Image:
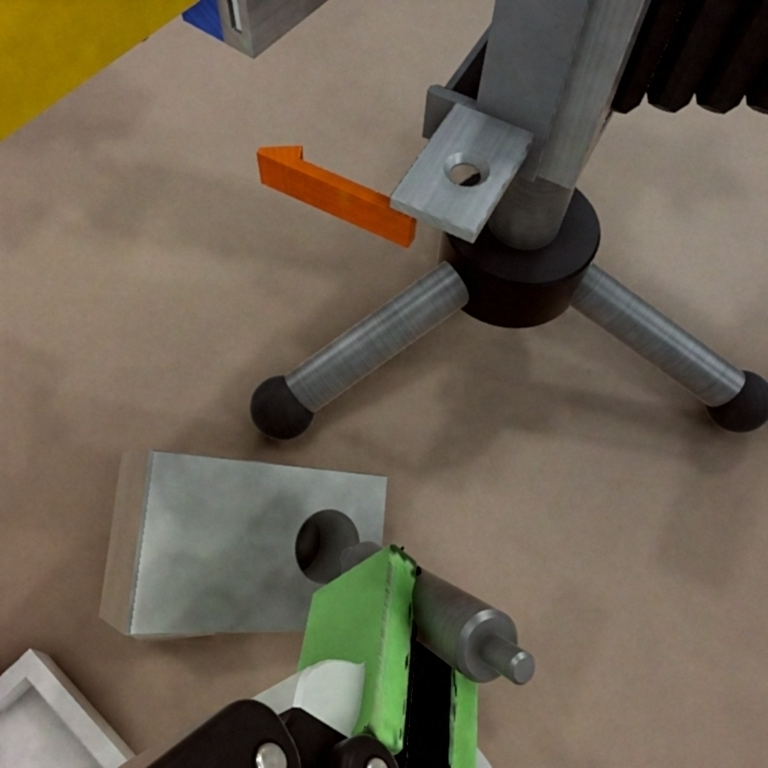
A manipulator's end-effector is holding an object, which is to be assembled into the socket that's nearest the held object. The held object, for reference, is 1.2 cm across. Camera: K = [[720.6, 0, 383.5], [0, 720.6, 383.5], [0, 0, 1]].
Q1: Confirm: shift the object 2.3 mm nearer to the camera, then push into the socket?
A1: Not yet. Tilt the object's rear end 10 degrees toward the top of the picture and 6 degrees further from the camera, pivoting on its leading end. Then make that move, and slide it straight in.
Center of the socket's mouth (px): [328, 546]
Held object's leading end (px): [349, 556]
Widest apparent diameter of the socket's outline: 76 px
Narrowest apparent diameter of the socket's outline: 64 px
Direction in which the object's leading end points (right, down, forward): [-0.42, -0.03, 0.90]
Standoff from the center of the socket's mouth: 6.8 mm
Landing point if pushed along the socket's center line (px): [335, 554]
